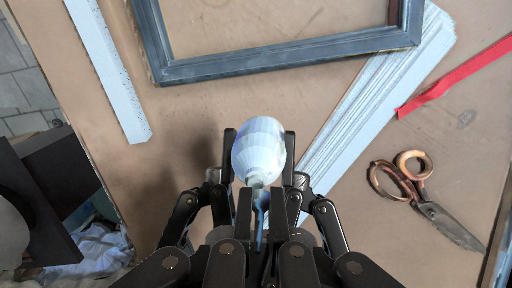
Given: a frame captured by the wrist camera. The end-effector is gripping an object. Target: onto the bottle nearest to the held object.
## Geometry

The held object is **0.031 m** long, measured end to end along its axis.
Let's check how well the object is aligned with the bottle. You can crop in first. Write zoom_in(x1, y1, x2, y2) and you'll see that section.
zoom_in(200, 150, 320, 270)
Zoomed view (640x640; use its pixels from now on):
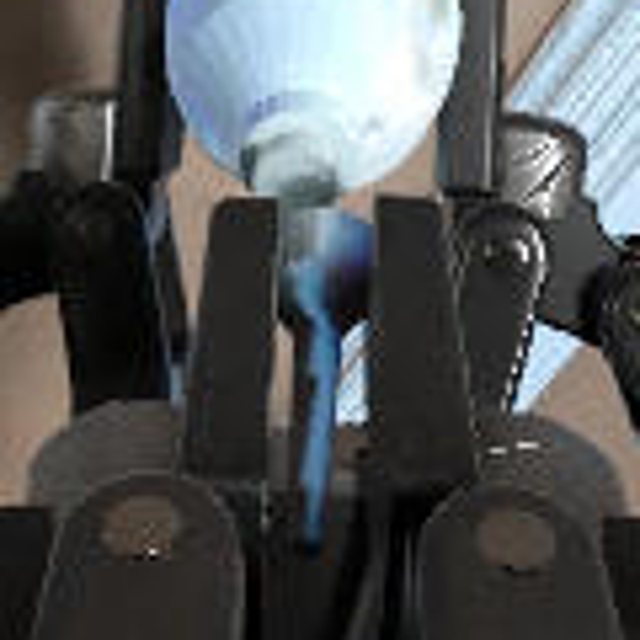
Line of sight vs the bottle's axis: 34°
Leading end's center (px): (322, 252)

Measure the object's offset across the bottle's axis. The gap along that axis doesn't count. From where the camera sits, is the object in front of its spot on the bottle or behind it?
behind
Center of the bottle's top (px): (295, 185)

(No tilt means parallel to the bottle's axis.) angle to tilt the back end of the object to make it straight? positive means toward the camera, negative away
+11°
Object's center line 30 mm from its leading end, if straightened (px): (305, 480)
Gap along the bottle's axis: 6.9 mm
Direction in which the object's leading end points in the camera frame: [0.07, -0.58, 0.81]
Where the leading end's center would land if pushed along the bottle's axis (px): (325, 213)
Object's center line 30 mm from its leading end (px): (303, 528)
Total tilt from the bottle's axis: 11°
